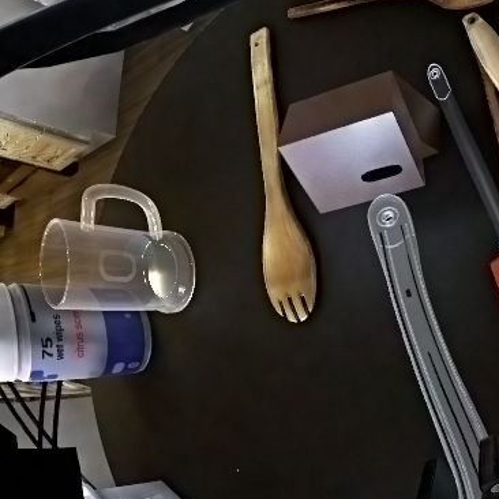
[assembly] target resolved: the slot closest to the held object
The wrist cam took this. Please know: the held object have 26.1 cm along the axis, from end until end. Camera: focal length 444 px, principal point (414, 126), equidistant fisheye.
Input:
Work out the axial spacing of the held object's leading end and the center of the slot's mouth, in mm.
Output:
20 mm
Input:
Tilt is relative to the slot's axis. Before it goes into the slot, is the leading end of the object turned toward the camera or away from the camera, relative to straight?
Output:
toward
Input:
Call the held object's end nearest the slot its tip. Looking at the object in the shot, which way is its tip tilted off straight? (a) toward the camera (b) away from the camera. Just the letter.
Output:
a
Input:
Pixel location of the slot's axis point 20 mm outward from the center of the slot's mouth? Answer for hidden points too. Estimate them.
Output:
(381, 196)
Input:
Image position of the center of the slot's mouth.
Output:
(381, 173)
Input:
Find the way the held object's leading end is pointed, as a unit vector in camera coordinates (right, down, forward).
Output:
[-0.27, -0.64, 0.71]
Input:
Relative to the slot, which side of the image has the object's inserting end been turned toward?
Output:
Left
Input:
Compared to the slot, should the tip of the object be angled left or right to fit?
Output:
Right.
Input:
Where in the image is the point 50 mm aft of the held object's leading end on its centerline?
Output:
(405, 272)
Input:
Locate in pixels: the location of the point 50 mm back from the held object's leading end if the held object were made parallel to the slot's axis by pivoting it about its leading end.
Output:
(382, 268)
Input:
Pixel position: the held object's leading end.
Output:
(382, 196)
